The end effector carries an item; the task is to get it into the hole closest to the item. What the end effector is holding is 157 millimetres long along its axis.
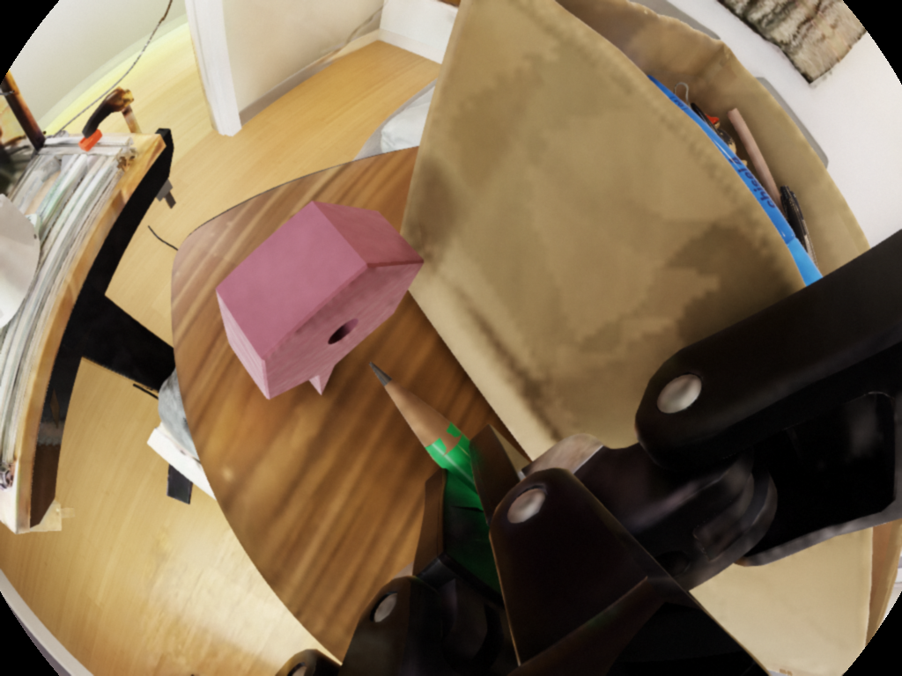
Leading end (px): (369, 362)
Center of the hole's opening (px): (343, 331)
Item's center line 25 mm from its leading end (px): (448, 445)
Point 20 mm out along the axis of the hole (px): (404, 402)
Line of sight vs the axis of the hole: 75°
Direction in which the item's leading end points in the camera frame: [-0.68, -0.73, -0.02]
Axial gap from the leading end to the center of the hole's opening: 8.6 mm
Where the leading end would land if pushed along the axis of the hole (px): (345, 332)
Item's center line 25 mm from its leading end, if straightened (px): (446, 449)
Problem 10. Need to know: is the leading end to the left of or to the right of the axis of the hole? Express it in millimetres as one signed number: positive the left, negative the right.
-0.1
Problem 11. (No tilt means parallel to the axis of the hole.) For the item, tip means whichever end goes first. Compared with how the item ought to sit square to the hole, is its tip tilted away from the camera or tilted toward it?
Toward it
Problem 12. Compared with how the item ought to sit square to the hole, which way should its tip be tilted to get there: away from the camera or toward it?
Away from the camera
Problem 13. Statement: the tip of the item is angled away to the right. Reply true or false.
false
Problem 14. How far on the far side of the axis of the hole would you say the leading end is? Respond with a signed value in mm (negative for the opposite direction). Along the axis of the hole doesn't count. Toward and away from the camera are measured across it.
1.9
